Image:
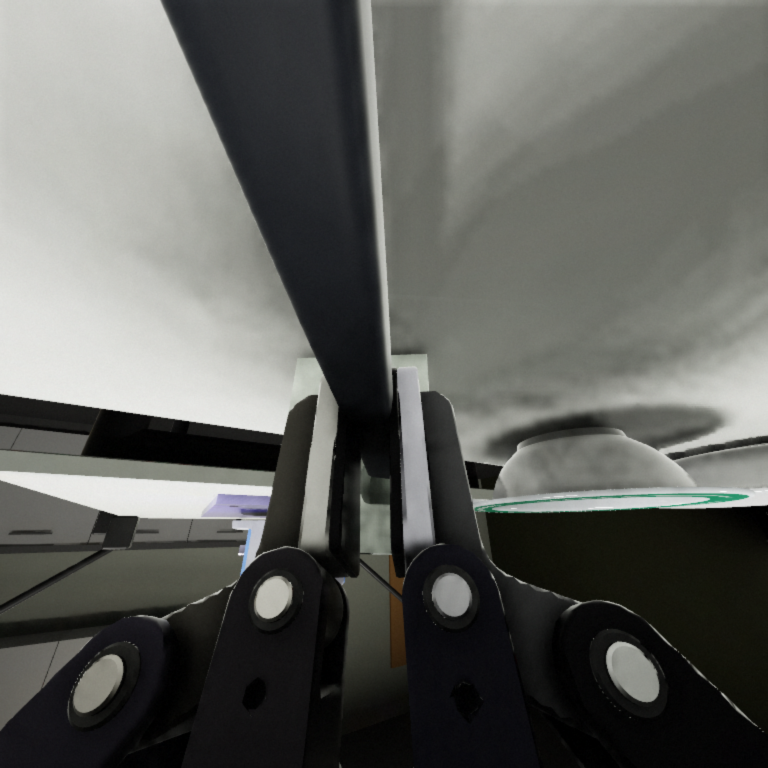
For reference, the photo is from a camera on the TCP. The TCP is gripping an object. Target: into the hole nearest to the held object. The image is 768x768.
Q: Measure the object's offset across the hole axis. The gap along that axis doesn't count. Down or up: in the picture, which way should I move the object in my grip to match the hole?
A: down

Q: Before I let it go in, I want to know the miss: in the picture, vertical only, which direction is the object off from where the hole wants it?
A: Up

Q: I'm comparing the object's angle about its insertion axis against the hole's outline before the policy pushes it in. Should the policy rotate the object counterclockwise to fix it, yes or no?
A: Yes.

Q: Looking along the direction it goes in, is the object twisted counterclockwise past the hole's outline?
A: No.

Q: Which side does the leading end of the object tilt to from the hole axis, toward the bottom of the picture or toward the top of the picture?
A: Down

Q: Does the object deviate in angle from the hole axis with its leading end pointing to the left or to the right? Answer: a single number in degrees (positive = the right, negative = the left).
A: -1

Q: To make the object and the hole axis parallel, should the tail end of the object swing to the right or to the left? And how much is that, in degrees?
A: Left, 1°

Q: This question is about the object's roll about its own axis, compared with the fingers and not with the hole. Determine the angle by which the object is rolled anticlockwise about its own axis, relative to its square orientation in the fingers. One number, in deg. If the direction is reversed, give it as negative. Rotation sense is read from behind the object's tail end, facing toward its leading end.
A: -8

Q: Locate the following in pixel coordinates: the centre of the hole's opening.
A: (382, 482)

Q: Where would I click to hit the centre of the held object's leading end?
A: (382, 465)

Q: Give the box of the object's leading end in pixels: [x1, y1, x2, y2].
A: [366, 451, 397, 480]

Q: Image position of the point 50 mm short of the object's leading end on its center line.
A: (362, 384)

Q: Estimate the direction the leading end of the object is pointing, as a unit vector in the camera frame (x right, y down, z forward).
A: [0.07, 0.53, 0.85]

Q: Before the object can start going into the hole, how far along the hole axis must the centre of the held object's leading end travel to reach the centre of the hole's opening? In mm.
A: Can't tell exactly from nearly end-on: probably 0 to 5 mm. A side view would settle it.

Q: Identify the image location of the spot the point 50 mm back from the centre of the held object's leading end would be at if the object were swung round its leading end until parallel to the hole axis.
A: (355, 408)

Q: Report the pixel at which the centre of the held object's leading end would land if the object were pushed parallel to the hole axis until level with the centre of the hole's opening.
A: (382, 466)

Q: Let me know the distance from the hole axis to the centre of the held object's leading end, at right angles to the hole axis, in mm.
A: 5.1 mm

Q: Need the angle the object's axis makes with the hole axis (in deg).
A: 6°
